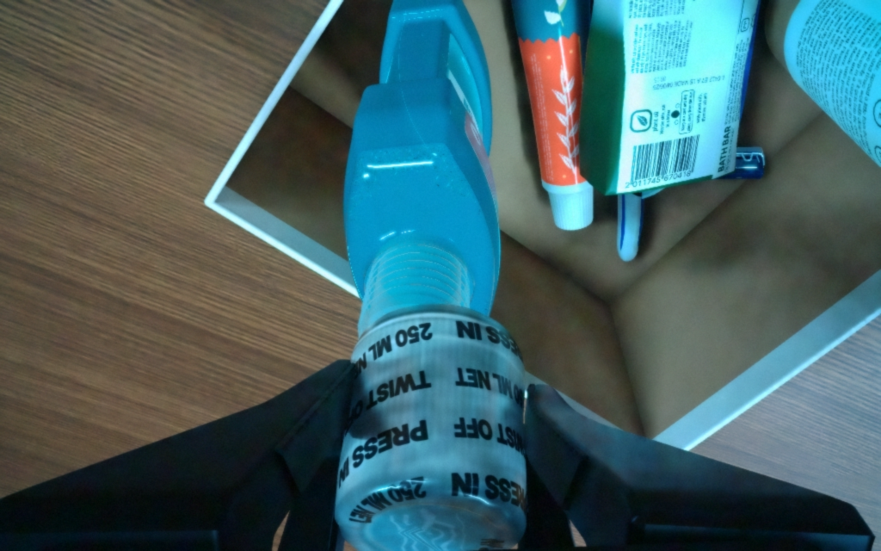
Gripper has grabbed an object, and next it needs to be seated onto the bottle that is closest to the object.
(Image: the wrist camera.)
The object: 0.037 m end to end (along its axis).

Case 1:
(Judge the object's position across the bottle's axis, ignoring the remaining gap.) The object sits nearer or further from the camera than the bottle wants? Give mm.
Nearer, 10.6 mm.
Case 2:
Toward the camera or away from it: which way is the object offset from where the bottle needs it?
Toward
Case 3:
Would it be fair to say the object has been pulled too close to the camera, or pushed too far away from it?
pulled
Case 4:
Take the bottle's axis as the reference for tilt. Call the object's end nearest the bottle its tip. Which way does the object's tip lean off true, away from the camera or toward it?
Toward
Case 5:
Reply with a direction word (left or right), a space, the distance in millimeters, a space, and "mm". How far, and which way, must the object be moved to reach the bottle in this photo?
left 5.3 mm
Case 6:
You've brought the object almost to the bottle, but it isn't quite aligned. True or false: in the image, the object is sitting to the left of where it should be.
False
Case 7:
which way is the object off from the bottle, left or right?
right
